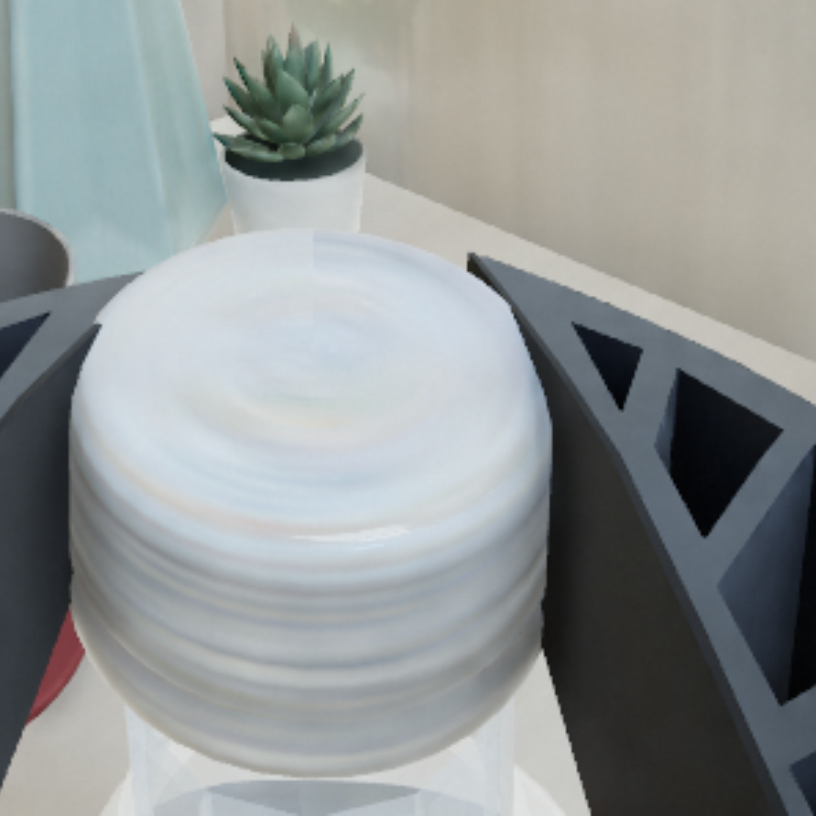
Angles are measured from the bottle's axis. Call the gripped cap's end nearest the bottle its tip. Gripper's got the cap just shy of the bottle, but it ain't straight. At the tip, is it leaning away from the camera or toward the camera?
Away
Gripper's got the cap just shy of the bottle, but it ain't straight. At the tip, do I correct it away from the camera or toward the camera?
Toward
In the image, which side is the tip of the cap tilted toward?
Left
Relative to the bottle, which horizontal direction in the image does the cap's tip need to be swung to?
Right
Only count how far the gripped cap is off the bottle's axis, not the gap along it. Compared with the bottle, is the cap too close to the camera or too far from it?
Too close
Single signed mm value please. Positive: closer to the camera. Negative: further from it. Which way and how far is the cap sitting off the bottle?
1.9
